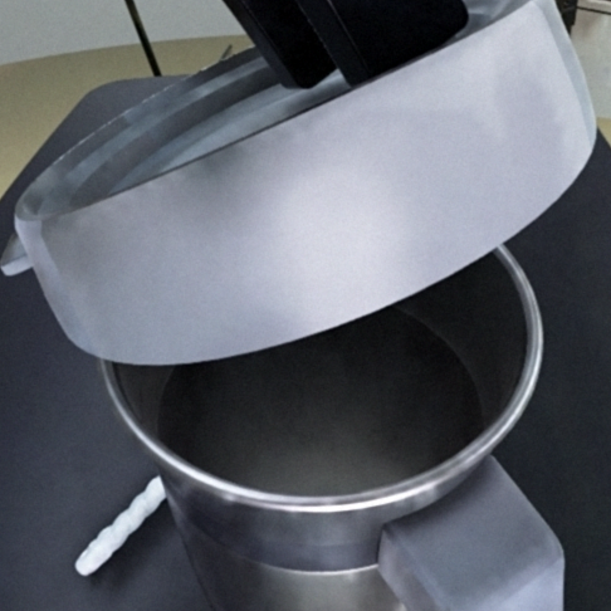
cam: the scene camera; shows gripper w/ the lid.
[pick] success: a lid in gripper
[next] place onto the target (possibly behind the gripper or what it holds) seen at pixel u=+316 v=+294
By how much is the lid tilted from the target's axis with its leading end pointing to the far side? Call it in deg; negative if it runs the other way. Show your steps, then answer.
If it were straight, the lid would be seen about 58° from end-on
It's seen about 71° from end-on
Its back end leans 71 - 58 = 13° to the far side, so its leading end points to the near side
So: -13

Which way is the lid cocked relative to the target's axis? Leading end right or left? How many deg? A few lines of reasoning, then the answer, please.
Leading end at (307, 174)
20 mm back along its center line: (258, 67)
If it were straight, that would be at (302, 64)
The difference has a component of 45.7 px left
At about 6.58 px/mm, that's 45.7 / 6.58 = 6.9 mm
Its back end leans asin(6.9 / 20) = 20° that way, so its leading end points right
So: right, 20°

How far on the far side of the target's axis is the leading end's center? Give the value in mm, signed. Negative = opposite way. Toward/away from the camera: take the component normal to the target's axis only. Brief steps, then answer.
Leading end at (307, 174), target at (316, 294)
Gap along the axis ≈ 20.6 mm
Pushed straight on, it lands at (311, 266)
Its miss has a component of 28.5 px to the far side
Scale that way ≈ 3.67 px/mm
Offset = 28.5 / 3.67 = 7.8 mm
So: 7.8
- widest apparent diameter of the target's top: 453 px
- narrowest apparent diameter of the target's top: 337 px
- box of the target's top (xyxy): [92, 171, 544, 508]
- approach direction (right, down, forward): [0.05, 0.67, 0.74]
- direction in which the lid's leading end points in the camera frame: [0.39, 0.75, 0.53]
